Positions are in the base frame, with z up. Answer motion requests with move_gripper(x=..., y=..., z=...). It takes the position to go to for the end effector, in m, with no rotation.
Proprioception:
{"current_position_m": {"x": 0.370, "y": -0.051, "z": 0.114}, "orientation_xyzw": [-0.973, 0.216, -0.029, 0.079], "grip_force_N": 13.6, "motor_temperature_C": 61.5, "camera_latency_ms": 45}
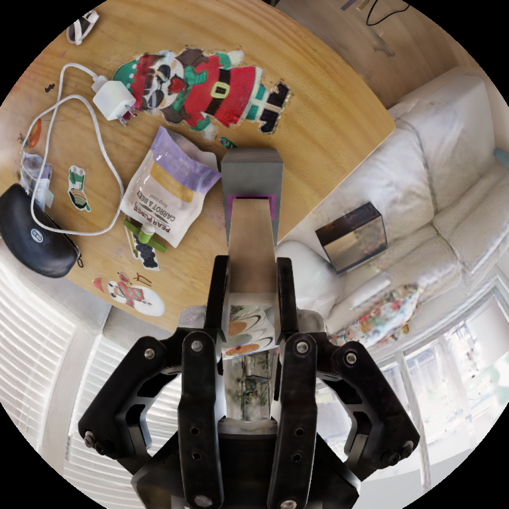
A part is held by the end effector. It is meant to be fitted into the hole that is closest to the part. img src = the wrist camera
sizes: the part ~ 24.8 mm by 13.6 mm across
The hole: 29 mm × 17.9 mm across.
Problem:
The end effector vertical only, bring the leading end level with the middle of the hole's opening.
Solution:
move_gripper(x=0.370, y=-0.051, z=0.112)

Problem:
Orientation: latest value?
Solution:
[-0.973, 0.216, -0.029, 0.079]
